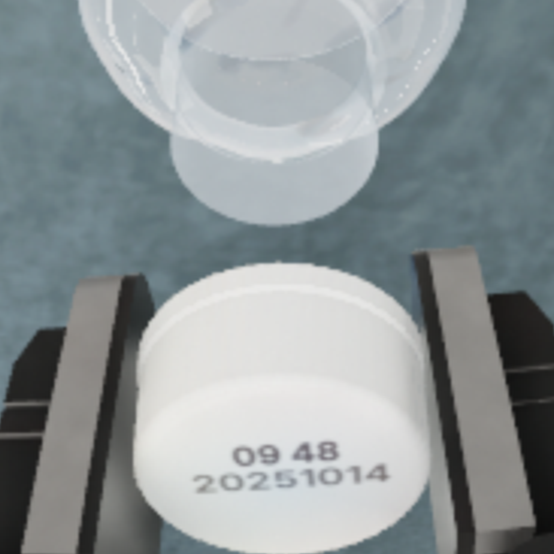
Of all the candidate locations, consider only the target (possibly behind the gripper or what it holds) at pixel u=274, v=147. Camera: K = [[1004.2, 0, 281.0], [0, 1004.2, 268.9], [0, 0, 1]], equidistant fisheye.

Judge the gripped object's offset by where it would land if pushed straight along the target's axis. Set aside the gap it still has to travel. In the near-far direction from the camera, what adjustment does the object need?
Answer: Move it nearer the camera.
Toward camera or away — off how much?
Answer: 9.3 mm away from the camera.
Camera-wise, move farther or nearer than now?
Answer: Nearer
